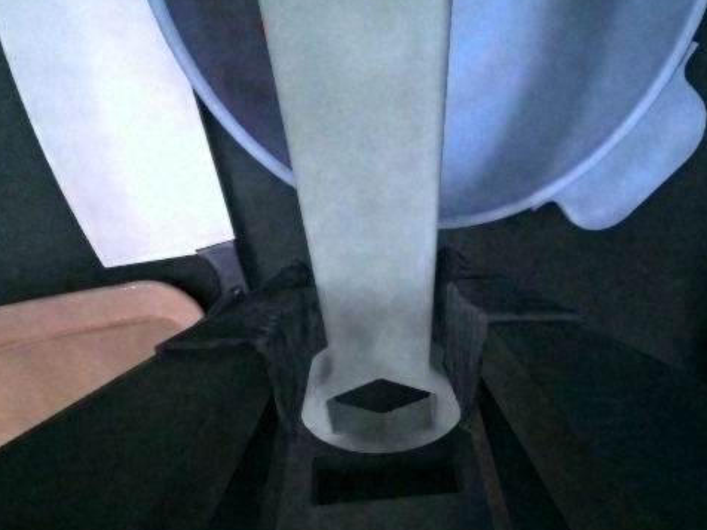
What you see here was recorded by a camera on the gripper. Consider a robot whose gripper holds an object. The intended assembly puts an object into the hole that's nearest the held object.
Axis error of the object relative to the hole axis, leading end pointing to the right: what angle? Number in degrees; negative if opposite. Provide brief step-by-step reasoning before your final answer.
Leading end at x=385, y=437
50 mm back along its center line: x=376, y=303
If it were straight, that would be at x=377, y=302
The difference has a component of 1.3 px to the left
At about 5.4 px/mm, that's 1.3 / 5.4 = 0.2 mm
Its back end leans asin(0.2 / 50) = 0° that way
=> 0

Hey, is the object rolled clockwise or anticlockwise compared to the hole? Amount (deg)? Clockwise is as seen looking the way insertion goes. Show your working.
Across its leading end, its midline runs from x=357, y=439 to x=412, y=436
Matched to the hole, that would run from x=357, y=440 to x=412, y=435
So it's rolled about 2° clockwise
=> clockwise, 2 degrees

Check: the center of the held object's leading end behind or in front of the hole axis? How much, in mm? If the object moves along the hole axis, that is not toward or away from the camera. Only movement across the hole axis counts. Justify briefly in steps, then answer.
Leading end at x=385, y=437, hole at x=386, y=473
Gap along the axis ≈ 3.5 mm
Pushed straight in, it lands at x=385, y=444
Its miss has a component of 29.6 px away from the viewer
Scale that way ≈ 3.54 px/mm
Offset = 29.6 / 3.54 = 8.4 mm
=> behind, 8.4 mm
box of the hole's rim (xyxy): [310, 443, 466, 506]
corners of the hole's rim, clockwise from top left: x=312, y=457, x=456, y=443, x=466, y=491, x=310, y=506
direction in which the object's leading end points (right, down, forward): [0.03, 0.70, 0.71]
